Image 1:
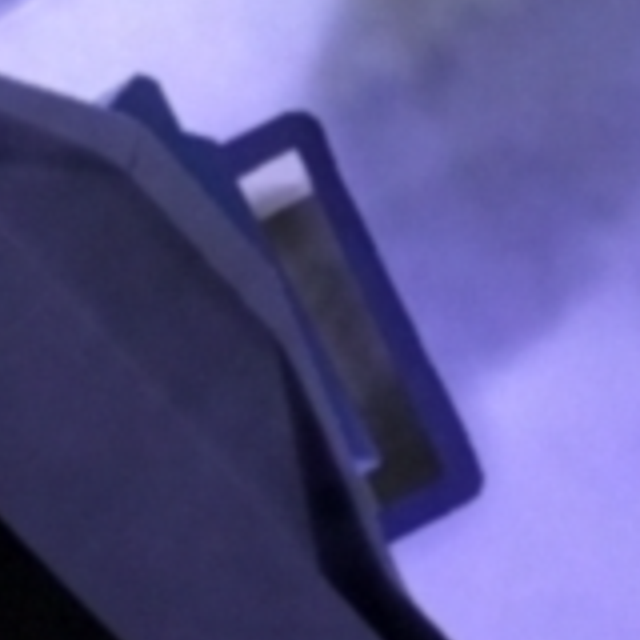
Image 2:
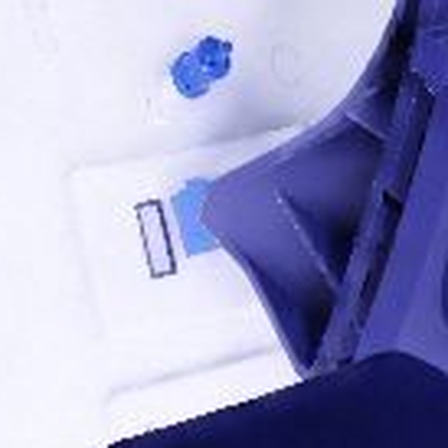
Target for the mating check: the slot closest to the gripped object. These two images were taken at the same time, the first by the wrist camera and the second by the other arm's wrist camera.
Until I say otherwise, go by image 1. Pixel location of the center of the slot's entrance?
(309, 340)
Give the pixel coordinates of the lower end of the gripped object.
(242, 331)
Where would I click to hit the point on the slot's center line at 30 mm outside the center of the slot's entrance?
(68, 297)
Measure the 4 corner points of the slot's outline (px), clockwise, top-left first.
(174, 208), (294, 141), (448, 475), (323, 539)
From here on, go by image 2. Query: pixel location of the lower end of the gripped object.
(186, 225)
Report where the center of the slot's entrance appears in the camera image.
(156, 238)
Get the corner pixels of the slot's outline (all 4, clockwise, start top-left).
(139, 208), (157, 204), (172, 268), (154, 273)
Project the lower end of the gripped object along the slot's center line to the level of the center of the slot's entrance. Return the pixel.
(160, 241)
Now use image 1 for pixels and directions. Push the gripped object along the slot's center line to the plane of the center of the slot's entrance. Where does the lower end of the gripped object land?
(338, 348)
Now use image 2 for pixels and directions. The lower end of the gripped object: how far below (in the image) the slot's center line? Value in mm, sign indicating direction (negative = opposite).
+1
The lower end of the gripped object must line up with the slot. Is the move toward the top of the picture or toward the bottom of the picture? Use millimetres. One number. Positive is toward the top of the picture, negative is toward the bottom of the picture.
+1
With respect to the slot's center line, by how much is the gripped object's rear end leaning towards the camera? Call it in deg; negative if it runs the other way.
0
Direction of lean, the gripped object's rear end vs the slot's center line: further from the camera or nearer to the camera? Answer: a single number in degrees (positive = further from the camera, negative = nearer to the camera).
0
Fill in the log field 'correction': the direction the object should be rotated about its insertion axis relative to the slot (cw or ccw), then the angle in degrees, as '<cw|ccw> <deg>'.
cw 3
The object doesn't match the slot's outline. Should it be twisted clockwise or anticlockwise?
clockwise
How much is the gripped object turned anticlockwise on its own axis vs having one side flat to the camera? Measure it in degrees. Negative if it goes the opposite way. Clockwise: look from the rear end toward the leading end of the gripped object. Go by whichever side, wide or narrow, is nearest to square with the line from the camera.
-11
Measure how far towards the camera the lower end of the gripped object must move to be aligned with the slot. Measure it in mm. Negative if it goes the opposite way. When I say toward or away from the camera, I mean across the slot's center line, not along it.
+1
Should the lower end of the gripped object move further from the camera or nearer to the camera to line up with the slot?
nearer
